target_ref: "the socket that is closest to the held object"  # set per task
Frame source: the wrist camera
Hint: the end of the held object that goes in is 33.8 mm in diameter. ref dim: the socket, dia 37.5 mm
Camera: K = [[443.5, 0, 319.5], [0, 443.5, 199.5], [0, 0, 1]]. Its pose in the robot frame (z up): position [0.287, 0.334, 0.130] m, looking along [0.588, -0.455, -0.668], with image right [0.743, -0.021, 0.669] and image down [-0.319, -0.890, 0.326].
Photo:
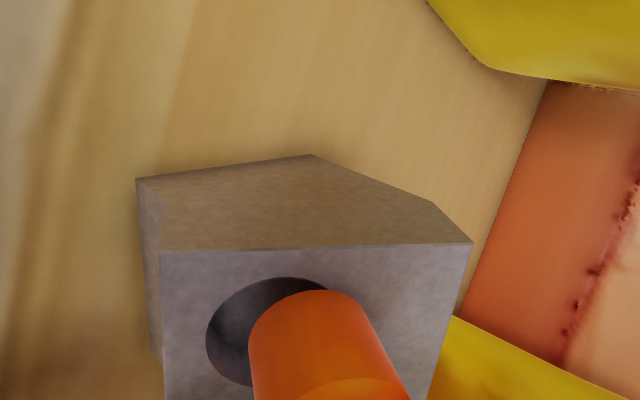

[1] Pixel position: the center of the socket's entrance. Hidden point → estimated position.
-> (277, 335)
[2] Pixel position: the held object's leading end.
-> (309, 339)
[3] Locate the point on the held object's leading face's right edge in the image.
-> (367, 321)
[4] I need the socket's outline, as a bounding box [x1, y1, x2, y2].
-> [205, 277, 344, 387]
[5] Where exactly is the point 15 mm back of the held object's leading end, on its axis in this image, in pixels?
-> (322, 383)
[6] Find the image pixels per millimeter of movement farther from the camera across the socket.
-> 2.8
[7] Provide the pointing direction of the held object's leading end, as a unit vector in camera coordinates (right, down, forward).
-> [-0.23, -0.44, 0.87]
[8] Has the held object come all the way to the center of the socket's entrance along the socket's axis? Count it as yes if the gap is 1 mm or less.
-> yes
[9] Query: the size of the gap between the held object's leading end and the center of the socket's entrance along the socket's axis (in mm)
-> 0 mm
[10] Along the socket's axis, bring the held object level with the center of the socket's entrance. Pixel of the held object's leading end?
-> (309, 338)
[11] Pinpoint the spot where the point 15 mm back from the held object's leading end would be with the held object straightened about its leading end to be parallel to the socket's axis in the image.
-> (323, 383)
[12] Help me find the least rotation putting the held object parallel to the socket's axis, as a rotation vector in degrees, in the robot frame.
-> [0, 0, 0]
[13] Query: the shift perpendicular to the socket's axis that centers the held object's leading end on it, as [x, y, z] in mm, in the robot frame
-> [-7.5, 3.0, -4.1]
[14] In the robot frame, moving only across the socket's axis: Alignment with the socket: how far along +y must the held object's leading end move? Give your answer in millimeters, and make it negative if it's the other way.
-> +3
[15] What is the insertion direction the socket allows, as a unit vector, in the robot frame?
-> [0.48, 0.00, -0.88]
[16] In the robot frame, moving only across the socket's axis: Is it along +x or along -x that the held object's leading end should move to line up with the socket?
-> -x
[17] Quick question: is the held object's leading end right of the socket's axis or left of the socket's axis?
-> right
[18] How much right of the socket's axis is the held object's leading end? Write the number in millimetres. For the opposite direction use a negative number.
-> +8
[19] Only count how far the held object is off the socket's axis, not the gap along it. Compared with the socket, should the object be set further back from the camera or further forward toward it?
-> Further forward
